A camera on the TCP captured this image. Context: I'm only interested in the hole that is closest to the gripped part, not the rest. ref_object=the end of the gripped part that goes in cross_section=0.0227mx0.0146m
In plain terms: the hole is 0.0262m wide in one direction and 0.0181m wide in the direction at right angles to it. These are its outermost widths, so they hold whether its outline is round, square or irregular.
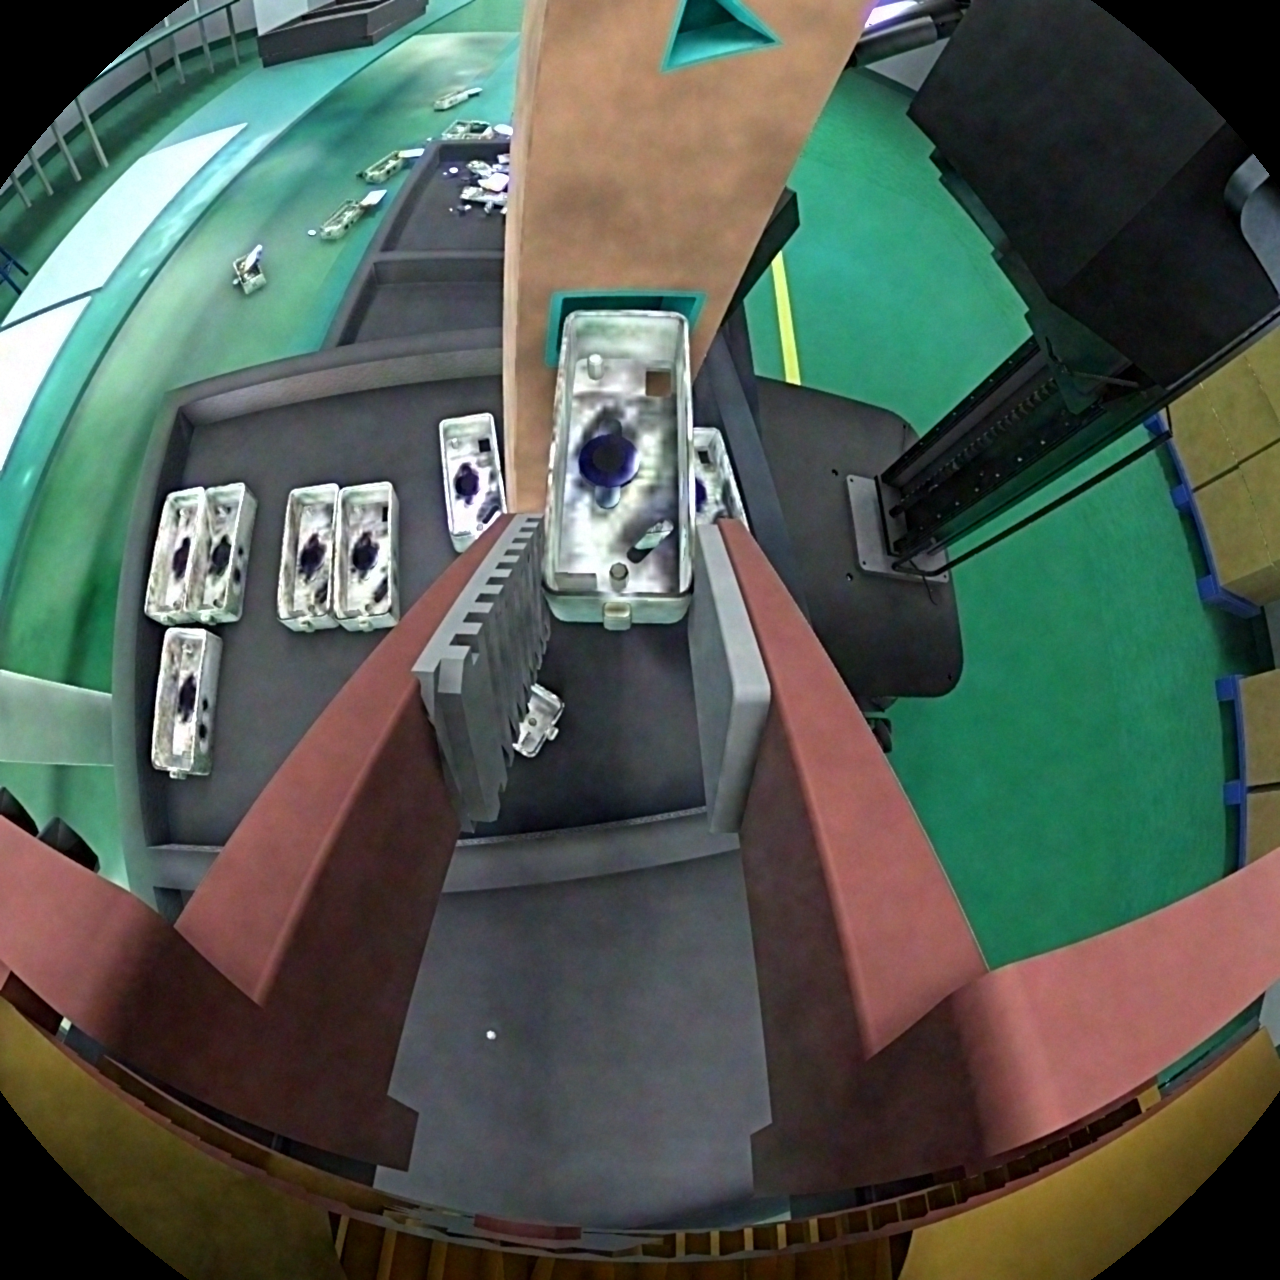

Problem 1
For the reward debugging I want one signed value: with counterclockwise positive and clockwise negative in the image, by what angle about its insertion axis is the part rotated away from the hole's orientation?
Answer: 10°
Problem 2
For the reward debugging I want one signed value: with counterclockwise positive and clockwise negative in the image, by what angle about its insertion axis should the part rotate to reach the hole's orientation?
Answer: -10°
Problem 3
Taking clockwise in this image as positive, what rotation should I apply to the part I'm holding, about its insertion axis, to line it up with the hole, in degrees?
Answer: +10°
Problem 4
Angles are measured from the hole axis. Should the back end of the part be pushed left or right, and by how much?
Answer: Right, 14°
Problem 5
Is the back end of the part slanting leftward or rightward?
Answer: It slants leftward.
